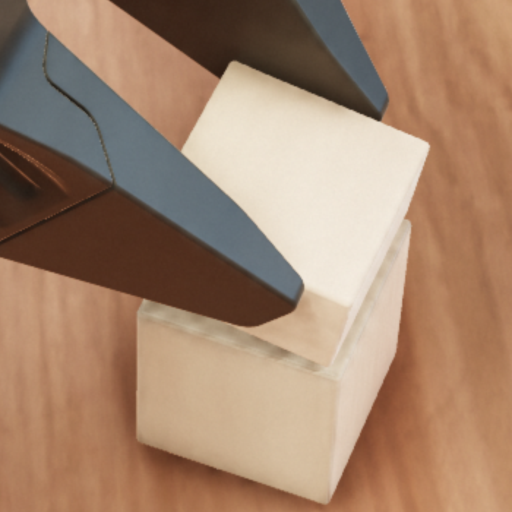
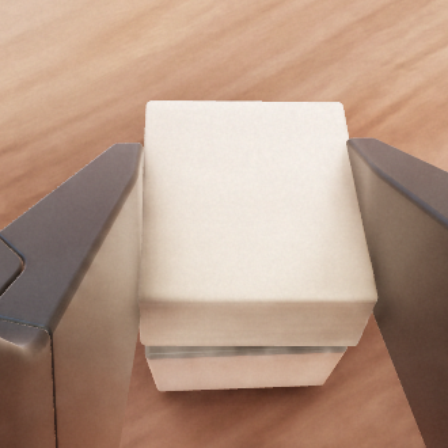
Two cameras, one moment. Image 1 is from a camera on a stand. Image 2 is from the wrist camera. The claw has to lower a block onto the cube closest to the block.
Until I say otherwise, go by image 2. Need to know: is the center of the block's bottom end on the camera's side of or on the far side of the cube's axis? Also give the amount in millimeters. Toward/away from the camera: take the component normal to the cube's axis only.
0 mm
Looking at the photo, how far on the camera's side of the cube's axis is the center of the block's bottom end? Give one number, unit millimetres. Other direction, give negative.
0
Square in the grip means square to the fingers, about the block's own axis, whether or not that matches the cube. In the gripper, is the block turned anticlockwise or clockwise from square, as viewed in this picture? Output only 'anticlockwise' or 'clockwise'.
clockwise
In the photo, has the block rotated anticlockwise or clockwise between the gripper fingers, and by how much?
It has rotated 2° clockwise between the fingers.
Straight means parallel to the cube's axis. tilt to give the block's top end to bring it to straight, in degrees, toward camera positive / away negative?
+9°
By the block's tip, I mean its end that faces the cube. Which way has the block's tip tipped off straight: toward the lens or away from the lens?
Toward the lens, by 9°.
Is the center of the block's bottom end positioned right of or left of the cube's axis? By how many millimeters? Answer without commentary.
0 mm
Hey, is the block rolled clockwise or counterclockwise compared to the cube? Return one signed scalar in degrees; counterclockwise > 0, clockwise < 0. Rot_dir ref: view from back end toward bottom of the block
-1
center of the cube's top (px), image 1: (274, 264)
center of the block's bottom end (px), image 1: (270, 245)
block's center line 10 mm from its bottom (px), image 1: (283, 202)
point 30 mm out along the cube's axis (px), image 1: (280, 114)
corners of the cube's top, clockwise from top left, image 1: (212, 156), (414, 218), (341, 378), (131, 311)
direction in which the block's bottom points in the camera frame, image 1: [-0.12, 0.57, 0.81]
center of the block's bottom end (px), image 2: (243, 242)
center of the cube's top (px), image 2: (239, 247)
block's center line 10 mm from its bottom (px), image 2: (247, 209)
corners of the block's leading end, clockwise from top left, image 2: (148, 155), (329, 156), (358, 349), (140, 347)
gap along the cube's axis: 4 mm
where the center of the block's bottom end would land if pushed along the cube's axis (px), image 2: (242, 250)
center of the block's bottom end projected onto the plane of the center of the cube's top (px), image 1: (269, 264)
